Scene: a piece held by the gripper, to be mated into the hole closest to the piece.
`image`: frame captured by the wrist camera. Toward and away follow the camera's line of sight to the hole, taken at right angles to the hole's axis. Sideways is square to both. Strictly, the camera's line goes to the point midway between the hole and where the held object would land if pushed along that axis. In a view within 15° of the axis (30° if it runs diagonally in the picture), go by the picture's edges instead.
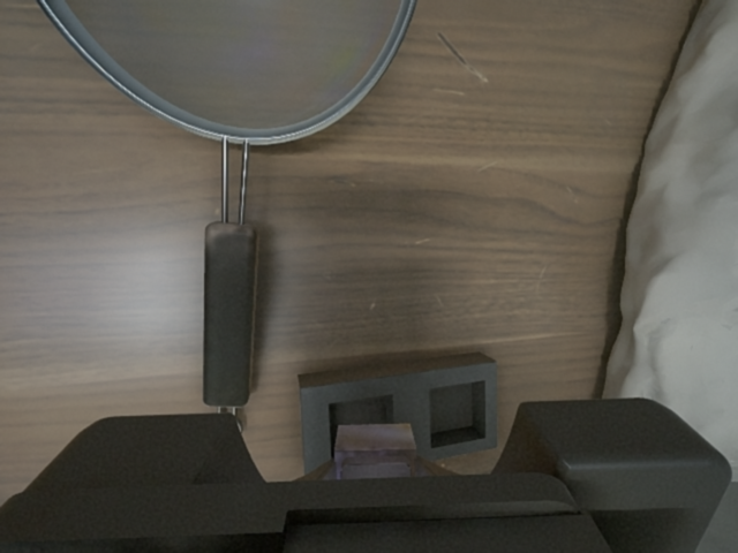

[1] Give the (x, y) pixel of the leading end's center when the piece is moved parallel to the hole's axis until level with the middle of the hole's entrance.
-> [362, 431]
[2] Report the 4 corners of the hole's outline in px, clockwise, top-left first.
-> [328, 403], [392, 394], [395, 455], [331, 467]
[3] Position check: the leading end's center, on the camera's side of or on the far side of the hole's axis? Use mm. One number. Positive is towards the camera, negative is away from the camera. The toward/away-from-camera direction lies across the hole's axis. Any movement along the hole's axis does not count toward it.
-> -0.3
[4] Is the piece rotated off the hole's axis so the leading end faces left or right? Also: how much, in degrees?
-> Right, 13°
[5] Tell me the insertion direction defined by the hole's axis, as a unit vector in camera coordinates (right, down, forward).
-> [-0.25, -0.07, 0.97]
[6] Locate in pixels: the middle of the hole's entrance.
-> [362, 430]
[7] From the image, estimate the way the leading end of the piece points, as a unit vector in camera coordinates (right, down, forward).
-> [-0.01, -0.10, 1.00]
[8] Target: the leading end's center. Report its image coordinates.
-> [374, 458]
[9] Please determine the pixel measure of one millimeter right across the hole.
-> 2.0
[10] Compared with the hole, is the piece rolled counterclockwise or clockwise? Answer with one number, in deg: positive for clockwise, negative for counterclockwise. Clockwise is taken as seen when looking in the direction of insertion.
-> +1
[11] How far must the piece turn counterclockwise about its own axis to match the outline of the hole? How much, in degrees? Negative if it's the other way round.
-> +1
